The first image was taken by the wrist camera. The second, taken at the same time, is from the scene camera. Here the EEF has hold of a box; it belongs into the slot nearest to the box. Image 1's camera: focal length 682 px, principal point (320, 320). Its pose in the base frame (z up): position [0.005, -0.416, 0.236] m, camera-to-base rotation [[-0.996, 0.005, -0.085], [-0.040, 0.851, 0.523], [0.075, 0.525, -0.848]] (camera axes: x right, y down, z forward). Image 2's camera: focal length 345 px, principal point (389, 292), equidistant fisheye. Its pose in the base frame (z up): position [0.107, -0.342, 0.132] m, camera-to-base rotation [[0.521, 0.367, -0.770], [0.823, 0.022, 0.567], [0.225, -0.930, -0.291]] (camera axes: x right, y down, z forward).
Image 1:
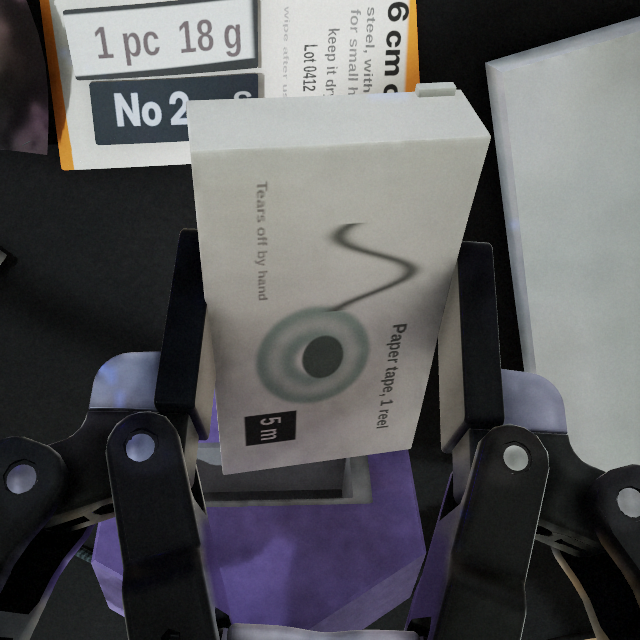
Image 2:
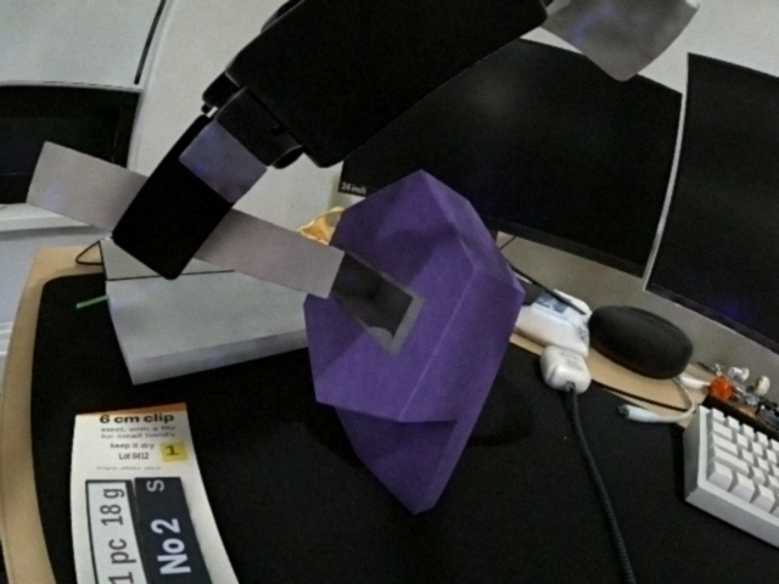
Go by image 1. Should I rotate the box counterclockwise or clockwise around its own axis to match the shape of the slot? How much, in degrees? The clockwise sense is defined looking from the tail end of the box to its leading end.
Clockwise, 8 degrees

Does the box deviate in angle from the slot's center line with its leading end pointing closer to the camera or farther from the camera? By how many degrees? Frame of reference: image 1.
Farther, 1 degree

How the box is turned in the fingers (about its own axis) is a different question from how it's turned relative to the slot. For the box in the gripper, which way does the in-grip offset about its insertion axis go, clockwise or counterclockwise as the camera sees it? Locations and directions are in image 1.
counterclockwise

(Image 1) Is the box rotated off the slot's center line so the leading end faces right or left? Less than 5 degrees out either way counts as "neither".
neither

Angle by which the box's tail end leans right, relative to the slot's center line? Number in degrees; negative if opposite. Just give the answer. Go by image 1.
0
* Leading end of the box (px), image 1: (314, 436)
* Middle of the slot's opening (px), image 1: (262, 472)
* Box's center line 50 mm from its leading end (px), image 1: (324, 302)
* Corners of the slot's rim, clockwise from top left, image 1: (173, 448), (348, 445), (353, 498), (168, 502)
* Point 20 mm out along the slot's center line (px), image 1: (261, 431)
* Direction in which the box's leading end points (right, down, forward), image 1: [-0.05, 0.69, 0.72]
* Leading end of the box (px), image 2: (307, 262)
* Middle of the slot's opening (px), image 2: (363, 292)
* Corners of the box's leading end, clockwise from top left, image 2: (292, 235), (346, 251), (328, 299), (280, 269)
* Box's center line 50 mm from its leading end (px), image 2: (177, 216)
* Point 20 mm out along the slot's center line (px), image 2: (316, 277)
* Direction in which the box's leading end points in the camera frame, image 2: [0.74, 0.25, 0.63]
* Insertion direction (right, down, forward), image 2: [0.75, 0.24, 0.62]
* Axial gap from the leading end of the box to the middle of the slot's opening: 19 mm
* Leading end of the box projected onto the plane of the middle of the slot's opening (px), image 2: (349, 275)
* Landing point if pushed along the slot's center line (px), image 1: (310, 476)

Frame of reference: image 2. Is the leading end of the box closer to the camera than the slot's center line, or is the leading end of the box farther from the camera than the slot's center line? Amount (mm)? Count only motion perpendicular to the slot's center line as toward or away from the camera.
Farther, 13 mm

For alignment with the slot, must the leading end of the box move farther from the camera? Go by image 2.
No
